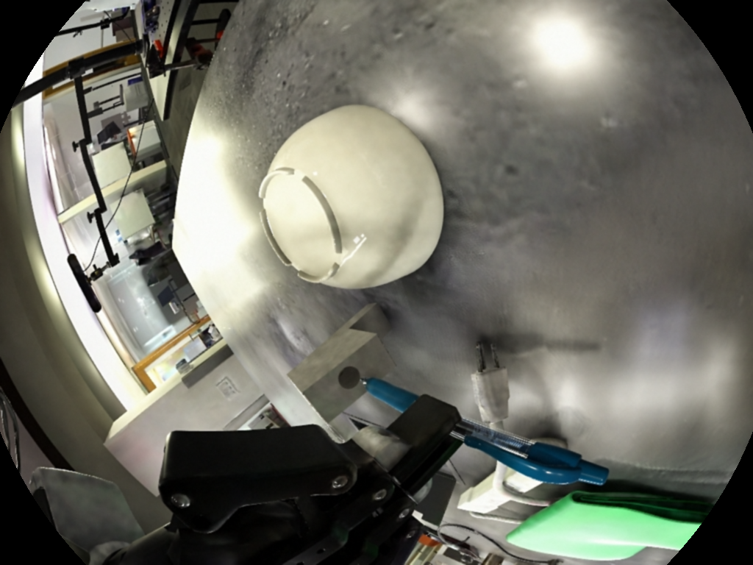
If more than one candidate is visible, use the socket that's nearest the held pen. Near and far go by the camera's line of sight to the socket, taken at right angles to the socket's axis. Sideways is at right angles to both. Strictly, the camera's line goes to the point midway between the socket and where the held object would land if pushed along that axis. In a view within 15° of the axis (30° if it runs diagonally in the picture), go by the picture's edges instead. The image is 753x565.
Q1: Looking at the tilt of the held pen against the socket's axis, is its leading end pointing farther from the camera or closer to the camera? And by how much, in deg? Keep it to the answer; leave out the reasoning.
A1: closer, 5°
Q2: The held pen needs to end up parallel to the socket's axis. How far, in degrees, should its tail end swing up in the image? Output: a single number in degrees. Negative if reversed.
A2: 1
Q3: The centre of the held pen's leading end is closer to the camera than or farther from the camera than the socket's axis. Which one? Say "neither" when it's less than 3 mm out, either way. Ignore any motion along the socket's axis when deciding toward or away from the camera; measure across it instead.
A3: farther
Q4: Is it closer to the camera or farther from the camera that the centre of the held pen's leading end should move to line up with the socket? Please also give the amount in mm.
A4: closer, 5.5 mm
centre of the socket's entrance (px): (349, 377)
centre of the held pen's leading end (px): (361, 379)
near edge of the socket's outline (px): (339, 372)
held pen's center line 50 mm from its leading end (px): (414, 406)
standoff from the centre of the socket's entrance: 5.2 mm
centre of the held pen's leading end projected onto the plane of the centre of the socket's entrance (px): (358, 377)
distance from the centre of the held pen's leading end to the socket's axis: 6.2 mm
